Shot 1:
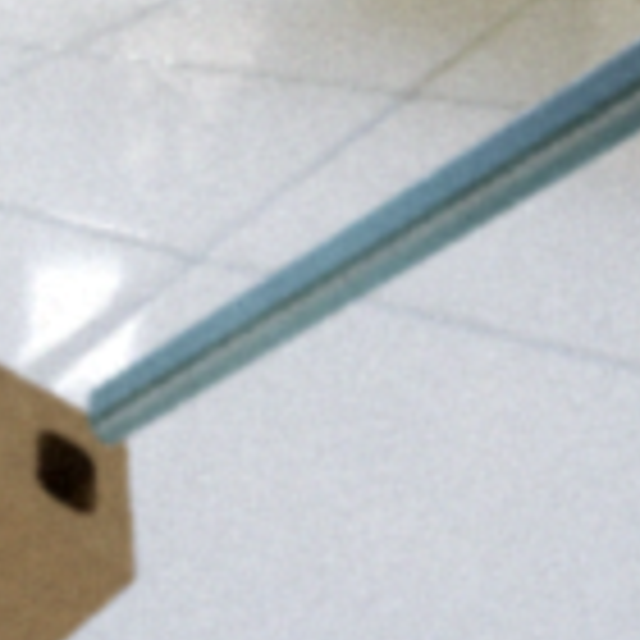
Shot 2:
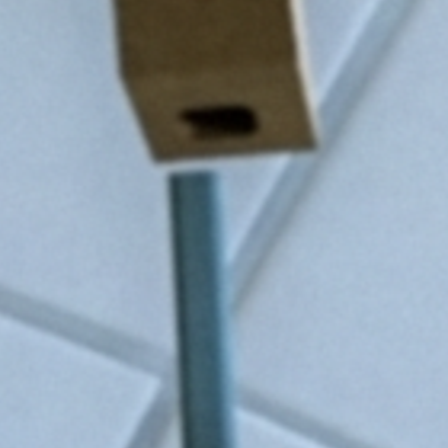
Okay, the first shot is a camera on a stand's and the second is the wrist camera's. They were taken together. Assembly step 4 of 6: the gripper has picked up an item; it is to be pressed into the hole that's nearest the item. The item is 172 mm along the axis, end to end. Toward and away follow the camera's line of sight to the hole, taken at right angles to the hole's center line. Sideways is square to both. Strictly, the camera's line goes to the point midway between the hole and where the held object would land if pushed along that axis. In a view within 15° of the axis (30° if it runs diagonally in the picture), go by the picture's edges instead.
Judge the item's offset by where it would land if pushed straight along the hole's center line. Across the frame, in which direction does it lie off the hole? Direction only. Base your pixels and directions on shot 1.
left

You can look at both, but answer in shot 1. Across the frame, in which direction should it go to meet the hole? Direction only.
right

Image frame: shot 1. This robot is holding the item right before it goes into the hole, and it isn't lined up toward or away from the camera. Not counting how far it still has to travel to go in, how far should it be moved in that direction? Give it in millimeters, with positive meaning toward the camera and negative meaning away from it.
-2.7 mm

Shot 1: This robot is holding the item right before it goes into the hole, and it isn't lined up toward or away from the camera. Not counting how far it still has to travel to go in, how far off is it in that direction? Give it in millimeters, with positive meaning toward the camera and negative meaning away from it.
+2.7 mm

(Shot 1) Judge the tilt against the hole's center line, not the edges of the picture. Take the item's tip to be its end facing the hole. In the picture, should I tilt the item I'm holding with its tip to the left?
No

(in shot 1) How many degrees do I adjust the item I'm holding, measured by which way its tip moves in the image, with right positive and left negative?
11.7°
